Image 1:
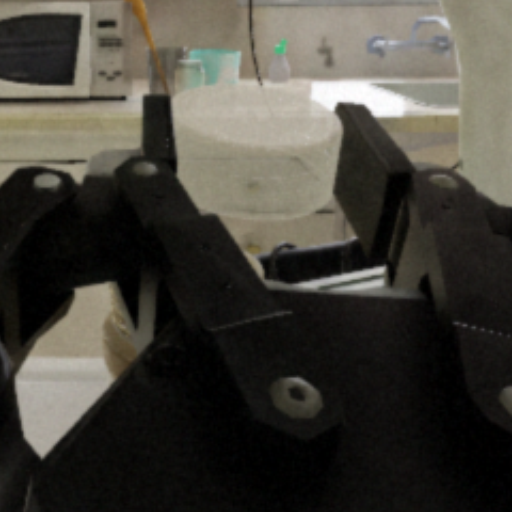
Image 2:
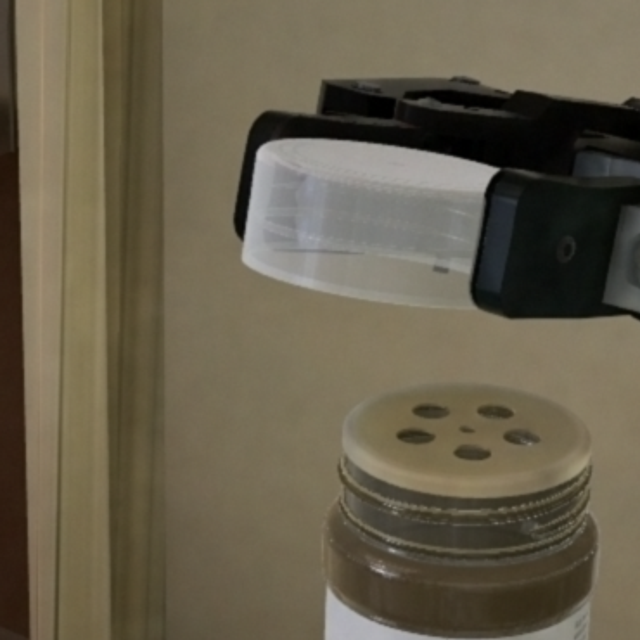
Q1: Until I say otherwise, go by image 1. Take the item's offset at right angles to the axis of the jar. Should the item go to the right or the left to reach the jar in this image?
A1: The left
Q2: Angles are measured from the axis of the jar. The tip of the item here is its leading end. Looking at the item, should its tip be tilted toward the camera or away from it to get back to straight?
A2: toward
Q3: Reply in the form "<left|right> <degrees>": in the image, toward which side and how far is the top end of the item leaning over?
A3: right 5
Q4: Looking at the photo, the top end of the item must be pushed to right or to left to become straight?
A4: left
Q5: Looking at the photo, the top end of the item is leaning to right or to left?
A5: right
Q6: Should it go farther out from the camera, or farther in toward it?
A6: Farther in toward the camera, 6.2 mm.
